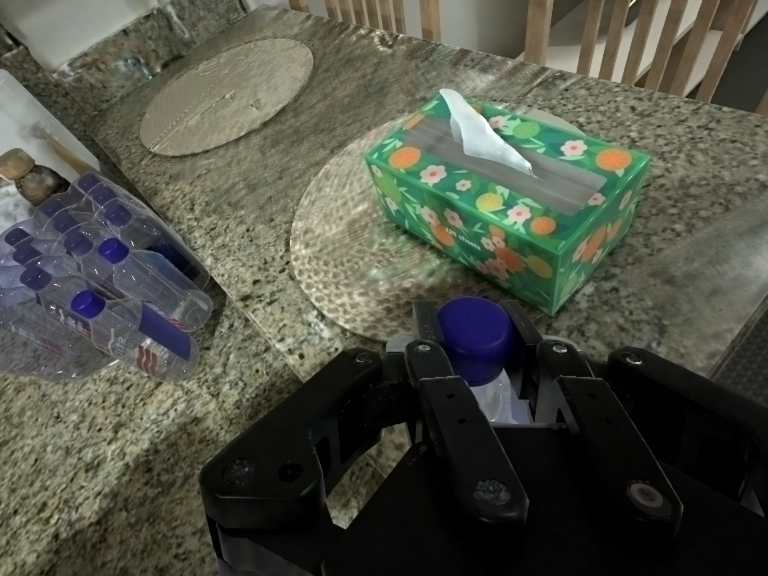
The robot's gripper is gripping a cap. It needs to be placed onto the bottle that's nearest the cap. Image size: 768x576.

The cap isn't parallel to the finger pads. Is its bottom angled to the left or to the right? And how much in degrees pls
1 degree right

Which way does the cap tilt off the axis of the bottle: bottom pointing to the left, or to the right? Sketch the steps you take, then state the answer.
Bottom at (466, 354)
20 mm back along its center line: (474, 322)
If it were straight, that would be at (461, 331)
The difference has a component of 14.8 px to the right
At about 2.83 px/mm, that's 14.8 / 2.83 = 5.2 mm
Its tail end leans asin(5.2 / 20) = 15° that way, so its bottom points to the left
So: left

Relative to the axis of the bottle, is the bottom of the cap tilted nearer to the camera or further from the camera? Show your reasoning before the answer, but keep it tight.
Bottom at (466, 354)
20 mm back along its center line: (474, 322)
If it were straight, that would be at (461, 331)
The difference has a component of 6.4 px further from the camera
At about 2.47 px/mm, that's 6.4 / 2.47 = 2.6 mm
Its tail end leans asin(2.6 / 20) = 7° that way, so its bottom points nearer to the camera
So: nearer

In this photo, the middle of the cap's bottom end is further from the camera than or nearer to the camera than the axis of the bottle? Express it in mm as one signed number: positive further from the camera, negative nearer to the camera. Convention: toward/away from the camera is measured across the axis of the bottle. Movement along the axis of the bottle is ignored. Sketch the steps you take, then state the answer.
Bottom at (466, 354), bottle at (470, 387)
Gap along the axis ≈ 22.7 mm
Pushed straight on, it lands at (472, 376)
Its miss has a component of 10.6 px further from the camera
Scale that way ≈ 2.21 px/mm
Offset = 10.6 / 2.21 = 4.8 mm
So: 4.8
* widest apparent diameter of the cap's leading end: 76 px
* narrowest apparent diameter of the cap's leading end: 60 px
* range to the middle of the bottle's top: 18.7 cm
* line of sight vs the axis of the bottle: 21 degrees
